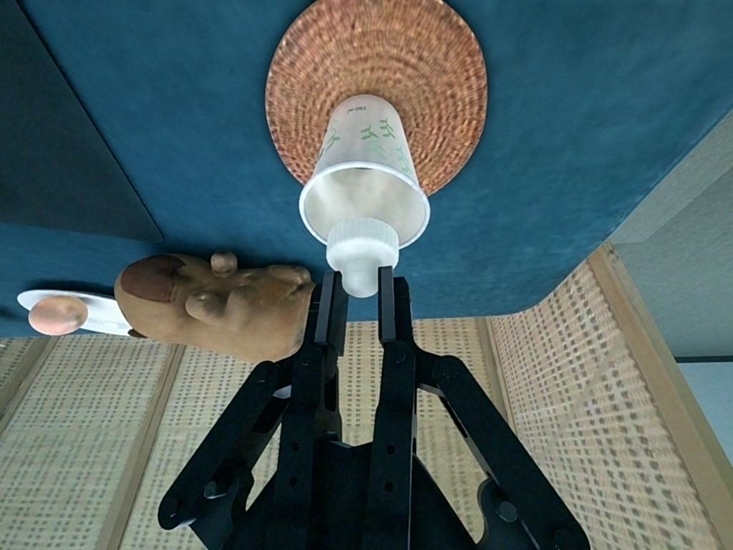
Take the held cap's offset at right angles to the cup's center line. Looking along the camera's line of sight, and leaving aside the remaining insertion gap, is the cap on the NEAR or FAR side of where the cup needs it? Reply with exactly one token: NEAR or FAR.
FAR

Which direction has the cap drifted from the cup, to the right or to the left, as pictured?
It has drifted to the left.
